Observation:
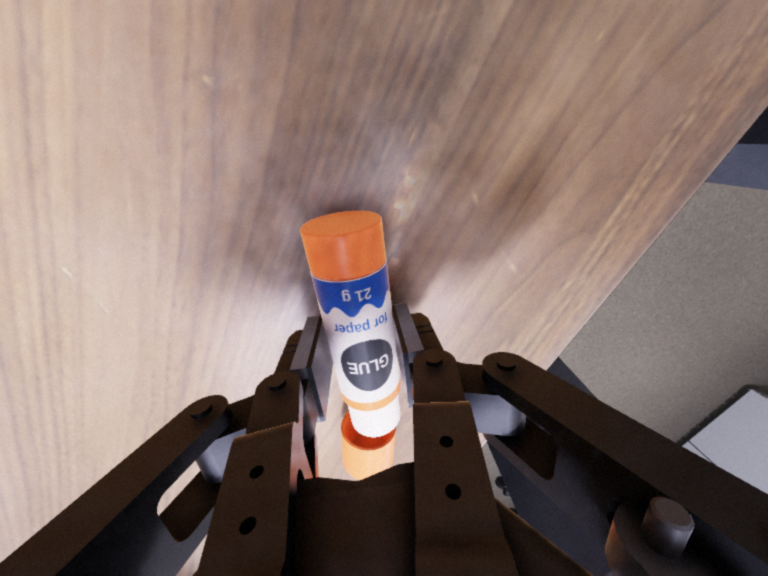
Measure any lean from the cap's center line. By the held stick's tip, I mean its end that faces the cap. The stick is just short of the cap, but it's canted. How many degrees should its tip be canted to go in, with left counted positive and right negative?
+8°
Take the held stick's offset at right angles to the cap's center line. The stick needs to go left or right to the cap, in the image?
Left
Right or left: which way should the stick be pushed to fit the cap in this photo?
It should be pushed to the left.
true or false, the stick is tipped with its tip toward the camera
false
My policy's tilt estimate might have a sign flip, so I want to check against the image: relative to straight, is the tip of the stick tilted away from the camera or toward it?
The tip is tilted away from the camera.
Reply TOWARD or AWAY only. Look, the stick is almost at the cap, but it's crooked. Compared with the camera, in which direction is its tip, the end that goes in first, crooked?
AWAY
